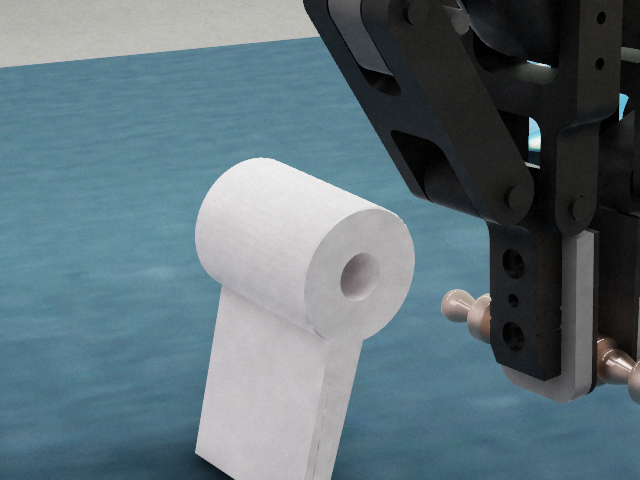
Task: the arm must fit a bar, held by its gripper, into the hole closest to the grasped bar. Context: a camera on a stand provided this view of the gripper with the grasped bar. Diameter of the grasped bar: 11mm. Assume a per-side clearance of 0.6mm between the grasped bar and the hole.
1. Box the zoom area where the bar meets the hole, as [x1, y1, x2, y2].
[300, 160, 550, 410]
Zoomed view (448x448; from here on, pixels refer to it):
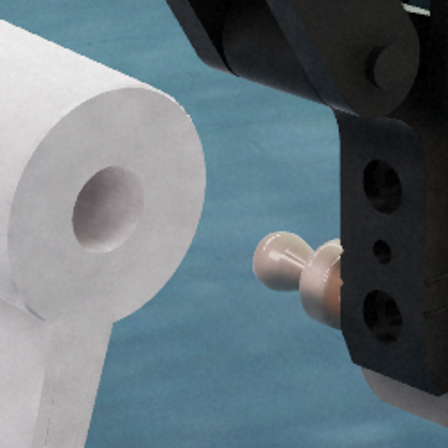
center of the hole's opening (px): [108, 209]
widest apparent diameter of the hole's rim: 92 px
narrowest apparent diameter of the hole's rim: 66 px
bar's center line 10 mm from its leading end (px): [321, 276]
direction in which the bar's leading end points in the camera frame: [-0.63, -0.24, 0.73]
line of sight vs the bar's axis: 47 deg
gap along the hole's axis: 22.2 mm
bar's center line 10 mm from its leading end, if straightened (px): [319, 280]
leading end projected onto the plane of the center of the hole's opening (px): [157, 203]
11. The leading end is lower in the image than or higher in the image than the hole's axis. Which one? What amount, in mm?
3.6 mm higher
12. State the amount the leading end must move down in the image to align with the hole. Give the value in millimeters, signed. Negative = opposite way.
3.6
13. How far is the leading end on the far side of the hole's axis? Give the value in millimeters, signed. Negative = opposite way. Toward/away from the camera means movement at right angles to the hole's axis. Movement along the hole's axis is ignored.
7.7
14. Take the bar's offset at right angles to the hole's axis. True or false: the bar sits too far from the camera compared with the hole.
True
